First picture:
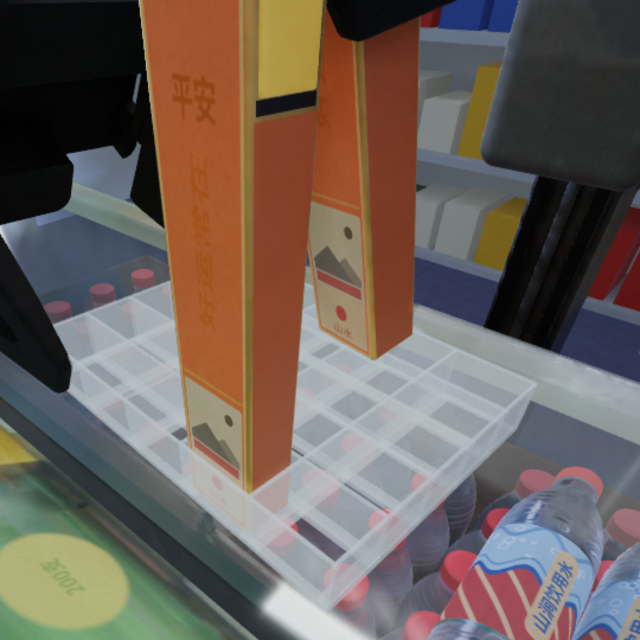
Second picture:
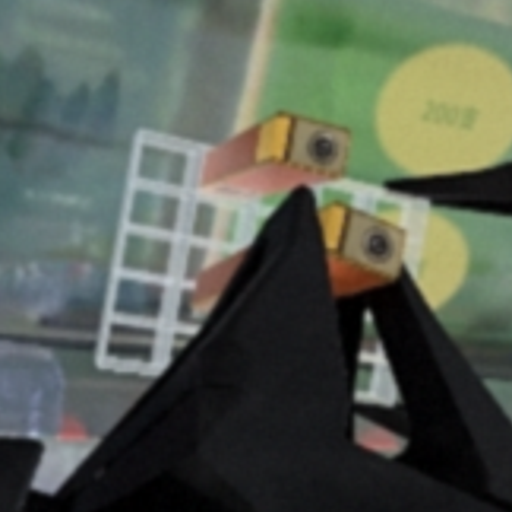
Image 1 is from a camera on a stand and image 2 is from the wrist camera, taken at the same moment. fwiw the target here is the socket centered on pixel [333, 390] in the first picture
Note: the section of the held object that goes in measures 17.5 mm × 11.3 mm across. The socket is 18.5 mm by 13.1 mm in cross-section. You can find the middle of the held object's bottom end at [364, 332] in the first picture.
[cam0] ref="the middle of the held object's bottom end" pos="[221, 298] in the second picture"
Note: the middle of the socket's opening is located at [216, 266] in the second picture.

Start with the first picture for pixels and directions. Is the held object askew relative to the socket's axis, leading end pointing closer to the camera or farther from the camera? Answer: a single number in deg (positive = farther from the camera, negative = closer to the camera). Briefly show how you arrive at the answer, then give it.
If it were straight, the held object would be seen about 60° from end-on
It's seen about 53° from end-on
Its back end leans 60 - 53 = 7° closer to the camera, so its leading end points farther from the camera
=> +7
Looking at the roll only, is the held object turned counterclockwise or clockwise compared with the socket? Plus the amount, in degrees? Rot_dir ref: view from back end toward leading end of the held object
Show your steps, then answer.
Across its leading end, its midline runs from [344, 346] to [383, 320]
Matched to the socket, that would run from [347, 347] to [380, 318]
So it's rolled about 9° clockwise
=> Clockwise, 9 degrees
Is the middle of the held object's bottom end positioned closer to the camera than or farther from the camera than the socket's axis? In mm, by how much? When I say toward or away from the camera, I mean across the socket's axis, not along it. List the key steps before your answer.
The first picture: leading end at [364, 332], socket at [333, 390]
The second picture: leading end at [221, 298], socket at [216, 266]
Let g be the gap along the axis, d the offset away from the first picture's camera, and s the offset to the right in the first picture
s ≈ 4.5 mm
In the first picture it looks 12.8 mm out along the axis: 0.81 g + 0.59 d - 0.01 s = 12.8
In the second picture it looks 9.1 mm across the axis (down is positive): 0.88 d + 0.47 s = 9.1
Solving: g = 10.1 mm, d = 7.9 mm
=> Farther, 7.9 mm
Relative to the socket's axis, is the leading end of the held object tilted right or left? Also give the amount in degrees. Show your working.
Leading end at [364, 332]
30 mm back along its center line: [355, 188]
If it were straight, that would be at [390, 179]
The difference has a component of 32.9 px left
At about 5.92 px/mm, that's 32.9 / 5.92 = 5.6 mm
Its back end leans asin(5.6 / 30) = 11° that way, so its leading end points right
=> Right, 11 degrees
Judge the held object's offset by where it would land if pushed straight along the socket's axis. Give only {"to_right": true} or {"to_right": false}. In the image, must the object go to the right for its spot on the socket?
{"to_right": false}
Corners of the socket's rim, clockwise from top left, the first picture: [282, 384], [321, 361], [387, 396], [348, 423]
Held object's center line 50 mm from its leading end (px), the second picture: [297, 268]
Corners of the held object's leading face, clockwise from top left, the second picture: [198, 270], [252, 290], [243, 326], [188, 307]
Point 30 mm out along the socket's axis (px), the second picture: [243, 268]
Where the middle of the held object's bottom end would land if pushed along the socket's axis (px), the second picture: [213, 296]
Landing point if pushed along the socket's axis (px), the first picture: [357, 372]
